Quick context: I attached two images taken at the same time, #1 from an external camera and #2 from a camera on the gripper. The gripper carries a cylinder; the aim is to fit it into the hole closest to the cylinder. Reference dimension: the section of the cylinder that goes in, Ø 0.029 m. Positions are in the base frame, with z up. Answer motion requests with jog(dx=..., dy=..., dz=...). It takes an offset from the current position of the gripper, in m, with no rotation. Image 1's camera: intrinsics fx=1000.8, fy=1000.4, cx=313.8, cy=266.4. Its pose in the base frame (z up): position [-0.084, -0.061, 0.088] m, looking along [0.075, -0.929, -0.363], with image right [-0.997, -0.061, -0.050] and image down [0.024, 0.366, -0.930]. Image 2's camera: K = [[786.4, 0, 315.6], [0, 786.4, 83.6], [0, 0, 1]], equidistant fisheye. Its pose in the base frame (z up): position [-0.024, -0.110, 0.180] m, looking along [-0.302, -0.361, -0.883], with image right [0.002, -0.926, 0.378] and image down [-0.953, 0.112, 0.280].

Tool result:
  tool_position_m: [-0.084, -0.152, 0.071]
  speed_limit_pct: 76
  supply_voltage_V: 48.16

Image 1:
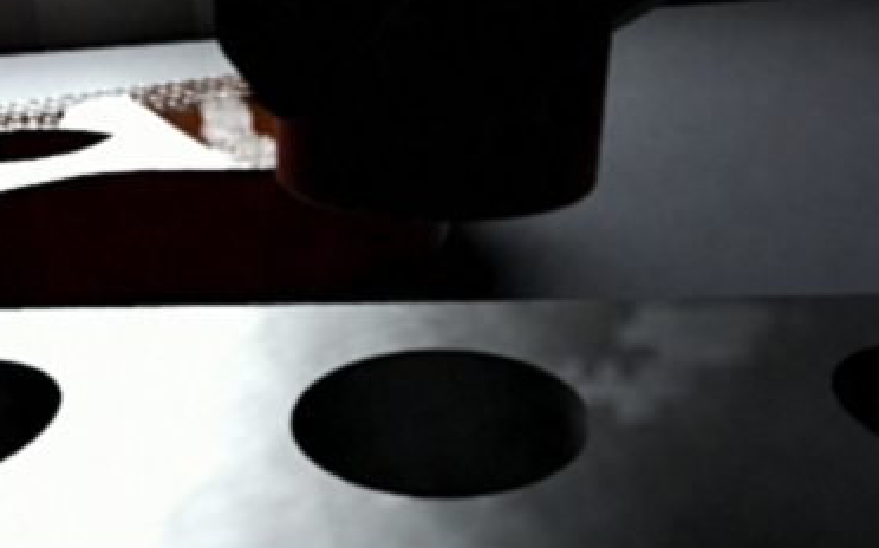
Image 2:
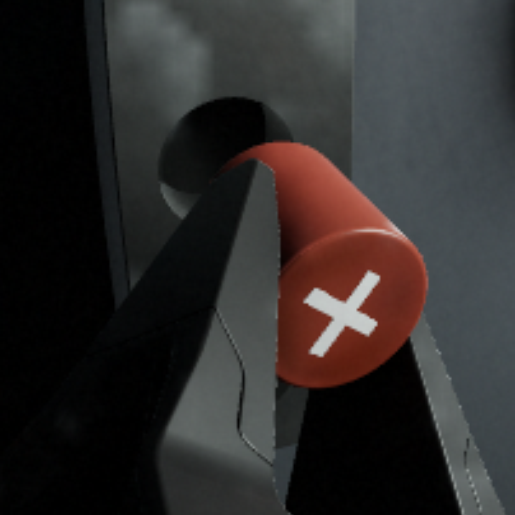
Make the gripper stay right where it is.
jog(dx=0.000, dy=0.000, dz=0.000)
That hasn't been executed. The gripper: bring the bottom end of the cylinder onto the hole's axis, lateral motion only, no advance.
jog(dx=0.000, dy=0.001, dz=0.000)
